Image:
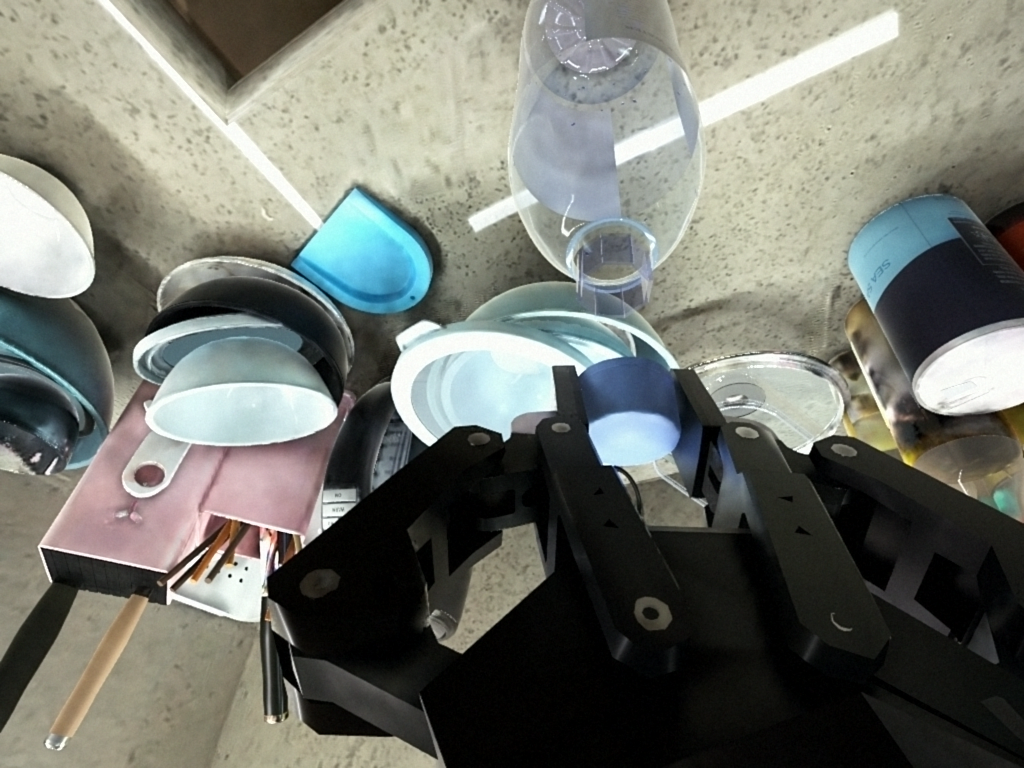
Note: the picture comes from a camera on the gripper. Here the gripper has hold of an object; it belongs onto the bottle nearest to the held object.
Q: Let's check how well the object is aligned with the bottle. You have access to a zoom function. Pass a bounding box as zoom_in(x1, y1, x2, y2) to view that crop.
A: zoom_in(450, 180, 760, 490)
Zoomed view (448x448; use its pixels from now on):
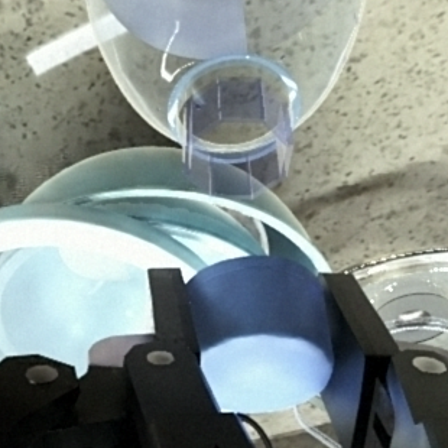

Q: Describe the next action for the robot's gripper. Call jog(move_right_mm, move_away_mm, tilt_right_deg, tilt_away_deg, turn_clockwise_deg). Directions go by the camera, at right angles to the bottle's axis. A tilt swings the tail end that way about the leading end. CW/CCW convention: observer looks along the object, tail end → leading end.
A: jog(-0.2, -13.4, -1, -2, 0)

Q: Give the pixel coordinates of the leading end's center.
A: (249, 301)

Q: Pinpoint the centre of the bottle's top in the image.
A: (237, 160)

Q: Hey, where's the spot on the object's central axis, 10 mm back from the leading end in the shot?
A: (253, 341)

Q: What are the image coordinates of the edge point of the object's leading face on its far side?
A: (252, 343)

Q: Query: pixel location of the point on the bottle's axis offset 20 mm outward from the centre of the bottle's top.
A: (242, 224)

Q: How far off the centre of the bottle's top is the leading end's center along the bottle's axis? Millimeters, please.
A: 29 mm

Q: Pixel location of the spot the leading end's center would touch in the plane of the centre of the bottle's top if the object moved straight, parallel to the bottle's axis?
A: (241, 204)

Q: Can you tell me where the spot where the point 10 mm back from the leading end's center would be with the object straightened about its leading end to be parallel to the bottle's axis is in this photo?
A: (252, 340)
